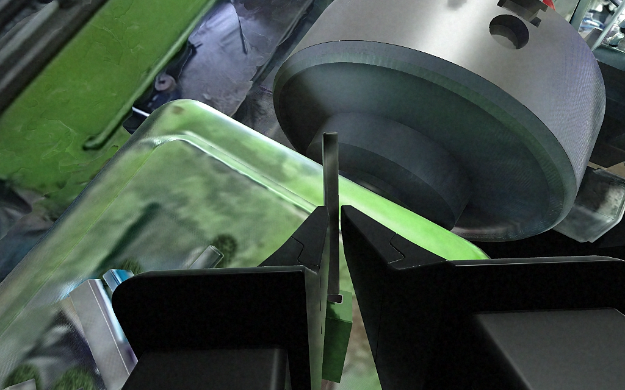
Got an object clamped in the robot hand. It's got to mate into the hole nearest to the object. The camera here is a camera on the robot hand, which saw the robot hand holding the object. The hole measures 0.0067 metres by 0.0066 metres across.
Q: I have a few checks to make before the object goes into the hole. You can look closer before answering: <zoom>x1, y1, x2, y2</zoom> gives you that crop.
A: <zoom>290, 220, 400, 330</zoom>
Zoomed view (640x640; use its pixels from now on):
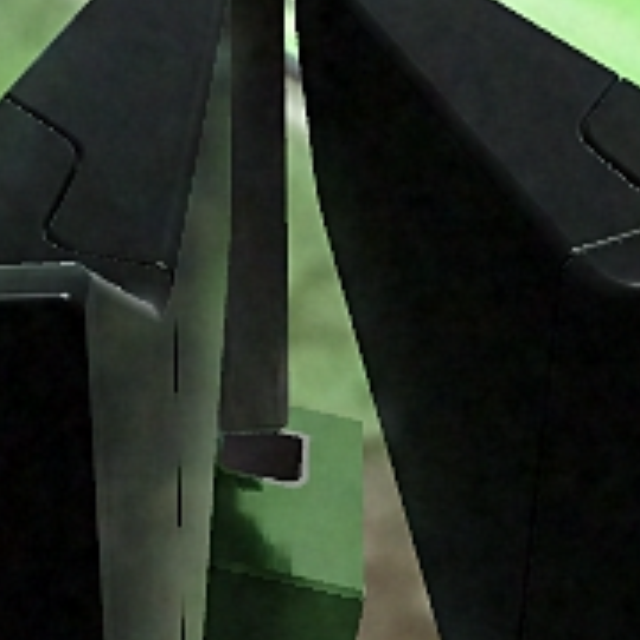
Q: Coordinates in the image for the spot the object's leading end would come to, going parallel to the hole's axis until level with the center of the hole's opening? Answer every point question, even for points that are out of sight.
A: [239, 474]
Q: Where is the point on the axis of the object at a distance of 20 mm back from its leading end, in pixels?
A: [245, 192]
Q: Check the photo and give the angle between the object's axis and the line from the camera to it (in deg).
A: 55 degrees
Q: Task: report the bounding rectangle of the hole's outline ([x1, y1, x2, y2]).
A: [219, 421, 303, 485]
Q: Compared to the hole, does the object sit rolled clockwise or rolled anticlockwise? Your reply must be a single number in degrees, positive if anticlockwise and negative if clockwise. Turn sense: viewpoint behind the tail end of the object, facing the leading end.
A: 12
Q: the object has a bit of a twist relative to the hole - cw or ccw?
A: ccw
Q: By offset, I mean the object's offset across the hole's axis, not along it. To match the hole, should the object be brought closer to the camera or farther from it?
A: Farther
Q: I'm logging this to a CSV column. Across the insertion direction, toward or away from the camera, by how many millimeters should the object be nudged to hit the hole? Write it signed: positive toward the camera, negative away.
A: -3.8
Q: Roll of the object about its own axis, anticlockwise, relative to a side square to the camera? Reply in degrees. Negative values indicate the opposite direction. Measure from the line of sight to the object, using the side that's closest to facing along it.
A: 7
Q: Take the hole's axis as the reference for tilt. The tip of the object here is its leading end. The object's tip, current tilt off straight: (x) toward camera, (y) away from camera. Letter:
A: y
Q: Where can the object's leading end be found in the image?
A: [249, 417]
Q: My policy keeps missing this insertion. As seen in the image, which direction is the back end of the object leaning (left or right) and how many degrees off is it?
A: Left, 10 degrees
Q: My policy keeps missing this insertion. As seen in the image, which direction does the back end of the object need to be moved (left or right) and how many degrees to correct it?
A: Right, 10 degrees
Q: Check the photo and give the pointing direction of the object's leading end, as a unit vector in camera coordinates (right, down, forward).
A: [0.03, 0.97, 0.24]
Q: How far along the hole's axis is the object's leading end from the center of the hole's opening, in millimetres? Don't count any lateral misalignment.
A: 5.5 mm
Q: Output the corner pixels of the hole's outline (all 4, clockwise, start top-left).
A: [226, 421], [303, 437], [300, 485], [219, 467]
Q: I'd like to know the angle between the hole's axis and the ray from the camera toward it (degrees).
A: 56 degrees
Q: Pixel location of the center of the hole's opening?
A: [262, 452]
